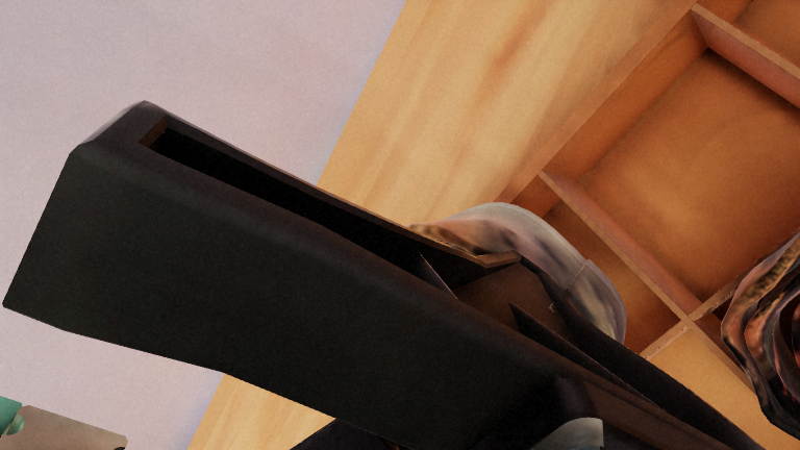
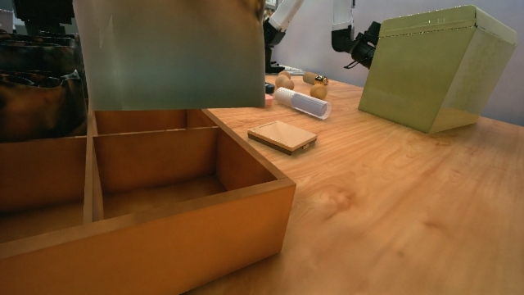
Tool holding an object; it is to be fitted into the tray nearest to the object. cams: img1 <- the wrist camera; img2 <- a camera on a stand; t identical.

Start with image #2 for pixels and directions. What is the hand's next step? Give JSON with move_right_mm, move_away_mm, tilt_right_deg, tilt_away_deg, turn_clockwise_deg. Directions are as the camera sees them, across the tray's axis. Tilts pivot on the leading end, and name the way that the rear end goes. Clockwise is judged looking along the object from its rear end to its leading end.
{"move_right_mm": -0.4, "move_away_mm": 0.2, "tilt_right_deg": 3, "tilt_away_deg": -16, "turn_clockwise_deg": 0}
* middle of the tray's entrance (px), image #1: (533, 305)
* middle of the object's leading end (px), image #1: (503, 310)
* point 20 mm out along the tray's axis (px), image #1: (513, 308)
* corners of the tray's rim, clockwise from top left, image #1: (537, 173), (682, 320), (530, 439), (426, 294)
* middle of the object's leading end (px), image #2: (180, 109)
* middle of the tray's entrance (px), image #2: (179, 156)
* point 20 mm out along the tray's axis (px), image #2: (179, 123)
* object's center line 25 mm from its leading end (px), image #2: (176, 58)
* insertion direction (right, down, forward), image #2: [-0.14, 0.90, 0.41]
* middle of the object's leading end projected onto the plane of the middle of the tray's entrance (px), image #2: (180, 157)
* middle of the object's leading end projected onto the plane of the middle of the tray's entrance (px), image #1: (533, 305)
